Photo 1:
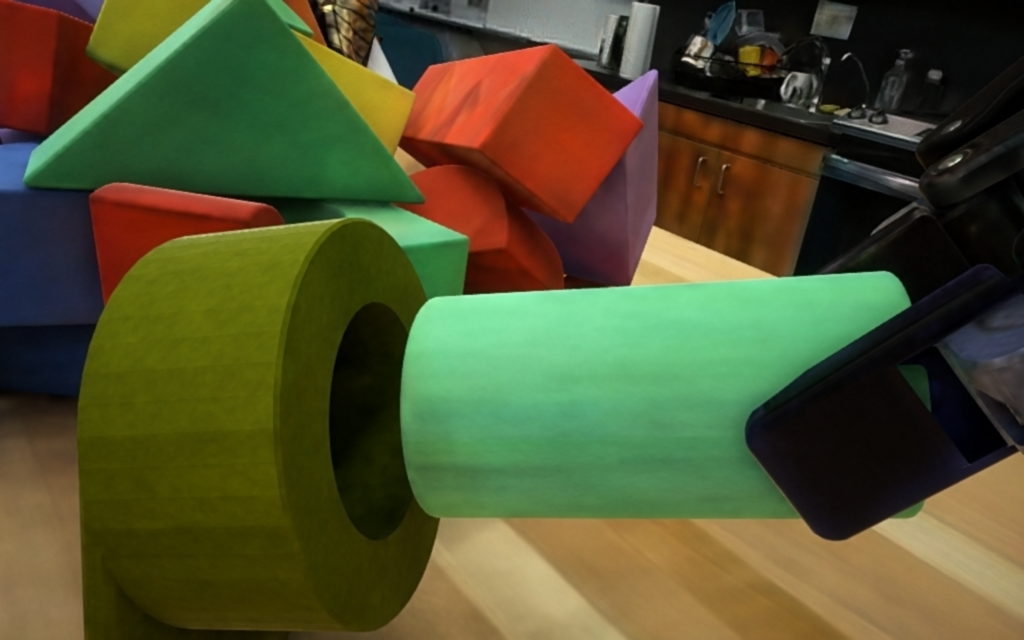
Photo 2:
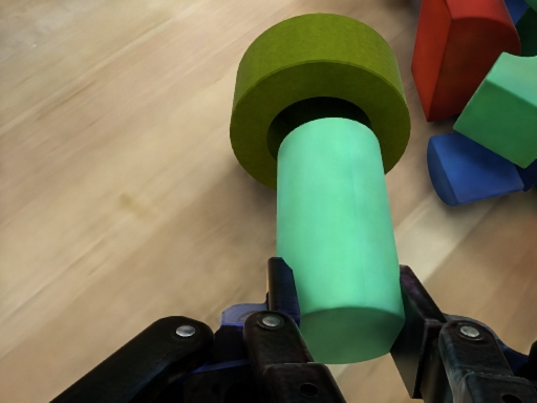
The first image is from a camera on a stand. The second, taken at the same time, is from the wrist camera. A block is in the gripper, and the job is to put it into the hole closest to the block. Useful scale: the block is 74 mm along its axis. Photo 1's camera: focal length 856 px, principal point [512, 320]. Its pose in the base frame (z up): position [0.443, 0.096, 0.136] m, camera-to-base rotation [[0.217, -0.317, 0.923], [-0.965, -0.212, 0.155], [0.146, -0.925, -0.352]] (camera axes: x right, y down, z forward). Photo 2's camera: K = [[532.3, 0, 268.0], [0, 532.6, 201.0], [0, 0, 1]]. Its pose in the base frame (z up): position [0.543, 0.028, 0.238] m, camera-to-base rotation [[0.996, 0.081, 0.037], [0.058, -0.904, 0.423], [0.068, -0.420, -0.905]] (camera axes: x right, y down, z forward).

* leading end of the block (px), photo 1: [435, 405]
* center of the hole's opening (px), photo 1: [382, 418]
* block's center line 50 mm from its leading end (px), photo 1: [738, 396]
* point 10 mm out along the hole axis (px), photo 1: [437, 415]
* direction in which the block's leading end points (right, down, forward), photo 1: [-0.97, 0.05, 0.22]
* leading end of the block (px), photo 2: [327, 153]
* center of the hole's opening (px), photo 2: [319, 138]
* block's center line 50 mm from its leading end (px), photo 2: [337, 267]
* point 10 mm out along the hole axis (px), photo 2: [319, 156]
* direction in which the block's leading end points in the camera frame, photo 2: [0.02, -0.76, 0.65]
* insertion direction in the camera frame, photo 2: [0.04, -0.74, 0.67]
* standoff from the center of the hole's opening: 8.7 mm
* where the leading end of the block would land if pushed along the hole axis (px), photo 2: [327, 137]
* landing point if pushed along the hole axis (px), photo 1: [387, 407]

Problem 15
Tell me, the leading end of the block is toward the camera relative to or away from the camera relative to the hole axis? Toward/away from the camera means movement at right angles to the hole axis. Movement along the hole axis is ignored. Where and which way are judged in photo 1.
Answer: away

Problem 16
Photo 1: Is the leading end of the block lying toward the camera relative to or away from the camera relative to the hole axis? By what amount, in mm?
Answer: away, 2.5 mm

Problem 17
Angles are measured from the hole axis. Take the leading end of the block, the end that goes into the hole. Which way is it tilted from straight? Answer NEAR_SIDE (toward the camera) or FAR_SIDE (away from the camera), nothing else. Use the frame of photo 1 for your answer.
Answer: NEAR_SIDE

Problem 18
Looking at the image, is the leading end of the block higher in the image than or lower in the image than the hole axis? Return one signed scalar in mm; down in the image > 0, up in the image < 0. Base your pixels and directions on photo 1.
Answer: -1.7

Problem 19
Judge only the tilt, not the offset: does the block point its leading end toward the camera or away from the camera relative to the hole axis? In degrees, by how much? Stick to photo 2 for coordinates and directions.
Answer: toward, 2.0°

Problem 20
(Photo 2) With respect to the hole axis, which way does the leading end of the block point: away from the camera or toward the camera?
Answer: toward
